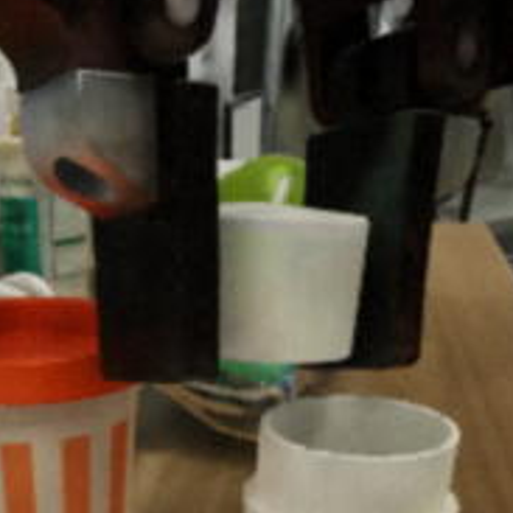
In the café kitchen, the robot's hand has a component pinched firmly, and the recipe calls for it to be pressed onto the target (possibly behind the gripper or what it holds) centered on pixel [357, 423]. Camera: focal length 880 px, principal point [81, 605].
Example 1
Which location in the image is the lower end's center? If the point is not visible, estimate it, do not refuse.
[244, 347]
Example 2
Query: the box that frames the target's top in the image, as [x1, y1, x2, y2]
[259, 394, 458, 457]
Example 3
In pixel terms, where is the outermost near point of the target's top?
[360, 457]
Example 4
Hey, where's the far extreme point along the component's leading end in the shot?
[250, 335]
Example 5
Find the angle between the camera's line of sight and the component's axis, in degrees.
83
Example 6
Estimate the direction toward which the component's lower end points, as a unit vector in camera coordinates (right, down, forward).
[-0.04, 0.91, 0.41]
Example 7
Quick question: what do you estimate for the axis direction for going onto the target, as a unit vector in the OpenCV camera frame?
[0.04, 0.86, 0.51]
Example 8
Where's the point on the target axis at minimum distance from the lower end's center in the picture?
[364, 360]
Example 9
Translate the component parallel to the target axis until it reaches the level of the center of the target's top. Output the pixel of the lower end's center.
[240, 406]
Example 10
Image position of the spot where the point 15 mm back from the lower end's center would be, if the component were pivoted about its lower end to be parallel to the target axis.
[249, 246]
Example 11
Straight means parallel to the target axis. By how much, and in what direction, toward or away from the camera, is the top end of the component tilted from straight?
7° away from the camera
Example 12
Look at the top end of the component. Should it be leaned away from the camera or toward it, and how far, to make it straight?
Toward the camera, 7 degrees
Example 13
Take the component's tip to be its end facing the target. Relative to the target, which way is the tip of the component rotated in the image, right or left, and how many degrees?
Left, 3 degrees
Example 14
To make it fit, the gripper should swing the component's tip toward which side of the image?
Right
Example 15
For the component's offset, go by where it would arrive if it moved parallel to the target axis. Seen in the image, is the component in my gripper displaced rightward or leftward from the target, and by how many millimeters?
Leftward, 18 mm
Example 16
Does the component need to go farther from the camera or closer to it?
Closer to the camera, by 6 mm.
